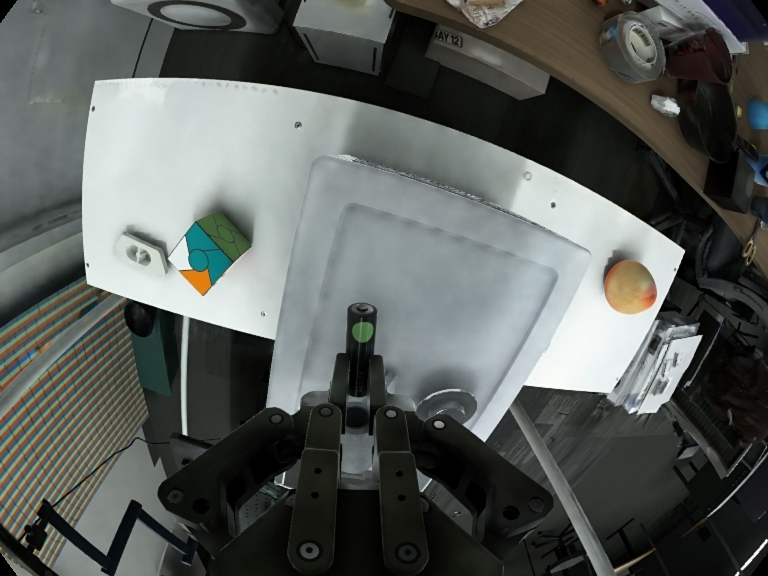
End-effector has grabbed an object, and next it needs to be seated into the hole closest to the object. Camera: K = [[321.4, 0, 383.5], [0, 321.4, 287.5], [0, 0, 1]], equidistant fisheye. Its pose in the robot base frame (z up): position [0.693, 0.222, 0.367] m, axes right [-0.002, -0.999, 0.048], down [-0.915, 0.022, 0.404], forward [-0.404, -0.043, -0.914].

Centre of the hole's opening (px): (355, 417)
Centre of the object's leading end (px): (357, 389)
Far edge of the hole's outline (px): (356, 407)
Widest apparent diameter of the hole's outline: 28 px
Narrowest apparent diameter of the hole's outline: 20 px
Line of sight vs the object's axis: 48°
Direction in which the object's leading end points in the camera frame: [-0.09, 0.91, 0.40]
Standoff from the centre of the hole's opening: 13.6 mm
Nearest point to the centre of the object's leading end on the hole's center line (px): (356, 399)
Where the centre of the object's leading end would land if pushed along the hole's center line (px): (356, 407)

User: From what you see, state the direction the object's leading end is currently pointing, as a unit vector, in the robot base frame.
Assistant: [-1.00, 0.09, 0.00]

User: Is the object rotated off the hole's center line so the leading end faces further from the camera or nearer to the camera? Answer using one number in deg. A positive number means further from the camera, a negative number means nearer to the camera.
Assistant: 0

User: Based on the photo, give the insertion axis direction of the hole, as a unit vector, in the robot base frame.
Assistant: [-1.00, 0.09, 0.00]

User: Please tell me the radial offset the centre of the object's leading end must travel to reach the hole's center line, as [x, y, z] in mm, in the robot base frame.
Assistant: [0.0, 0.3, 8.1]

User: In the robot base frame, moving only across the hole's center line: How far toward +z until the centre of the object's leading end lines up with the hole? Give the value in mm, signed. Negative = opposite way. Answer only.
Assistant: +8.1

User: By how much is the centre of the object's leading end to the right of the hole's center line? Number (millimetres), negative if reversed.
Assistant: +0.2

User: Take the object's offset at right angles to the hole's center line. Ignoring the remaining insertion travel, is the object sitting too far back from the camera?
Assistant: Yes.

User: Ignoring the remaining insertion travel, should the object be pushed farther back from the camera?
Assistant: No.
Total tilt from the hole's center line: 0°
